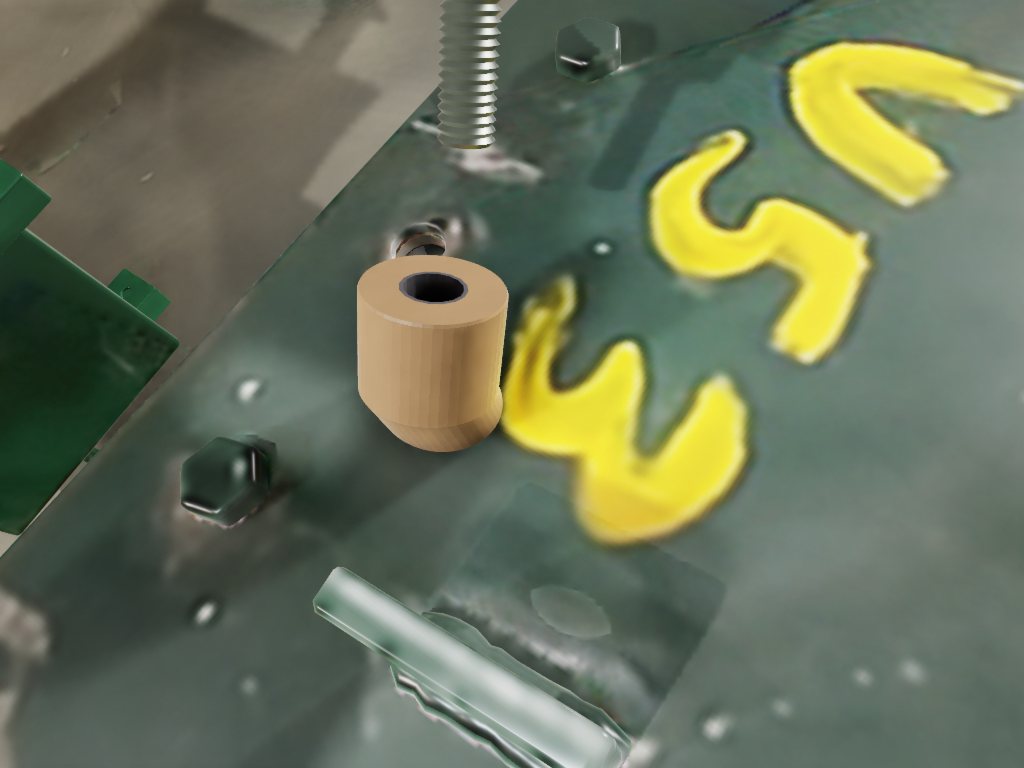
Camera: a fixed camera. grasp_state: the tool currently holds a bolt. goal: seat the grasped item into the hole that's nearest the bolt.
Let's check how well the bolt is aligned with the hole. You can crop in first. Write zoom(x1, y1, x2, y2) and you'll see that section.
zoom(170, 0, 660, 490)
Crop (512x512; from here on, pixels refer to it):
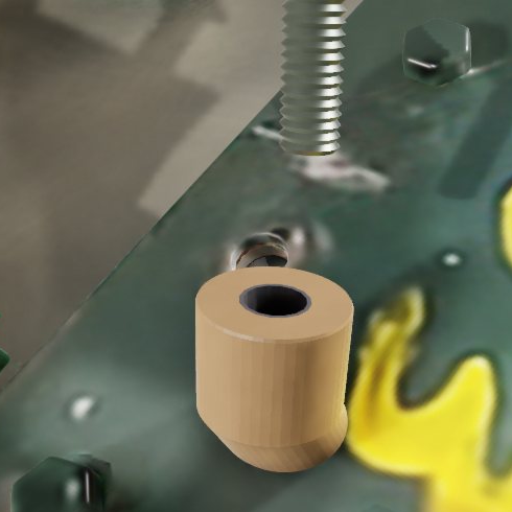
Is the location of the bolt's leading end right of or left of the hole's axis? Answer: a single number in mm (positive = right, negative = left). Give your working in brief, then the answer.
Leading end at [309, 150], hole at [275, 300]
Gap along the axis ≈ 27.2 mm
Pushed straight in, it lands at [298, 307]
Its miss has a component of 23.8 px right
Scale that way ≈ 5.83 px/mm
Offset = 23.8 / 5.83 = 4.1 mm
Final answer: 4.1
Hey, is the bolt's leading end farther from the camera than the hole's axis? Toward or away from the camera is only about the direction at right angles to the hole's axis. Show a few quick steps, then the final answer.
Leading end at [309, 150], hole at [275, 300]
Gap along the axis ≈ 27.2 mm
Pushed straight in, it lands at [298, 307]
Its miss has a component of 5.6 px closer to the camera
Scale that way ≈ 2.72 px/mm
Offset = 5.6 / 2.72 = 2.1 mm
Final answer: No
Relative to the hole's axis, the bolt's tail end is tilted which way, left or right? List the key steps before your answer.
Leading end at [309, 150]
10 mm back along its center line: [311, 80]
If it were straight, that would be at [313, 82]
The difference has a component of 2.3 px left
At about 6.83 px/mm, that's 2.3 / 6.83 = 0.3 mm
Its tail end leans asin(0.3 / 10) = 2° that way, so its leading end points right
Final answer: Left
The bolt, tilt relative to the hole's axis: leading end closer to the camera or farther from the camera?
Closer
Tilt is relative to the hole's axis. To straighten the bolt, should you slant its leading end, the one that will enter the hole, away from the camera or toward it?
away
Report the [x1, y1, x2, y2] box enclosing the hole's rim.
[243, 285, 307, 315]
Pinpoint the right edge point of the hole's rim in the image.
[307, 302]
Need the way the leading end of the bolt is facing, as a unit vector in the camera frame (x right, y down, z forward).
[-0.06, 0.87, 0.48]
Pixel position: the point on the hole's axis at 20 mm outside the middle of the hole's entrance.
[280, 188]
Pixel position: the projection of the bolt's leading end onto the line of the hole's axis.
[283, 143]
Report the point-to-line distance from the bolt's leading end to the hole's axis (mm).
4.6 mm
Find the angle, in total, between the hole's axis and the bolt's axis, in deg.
6 degrees
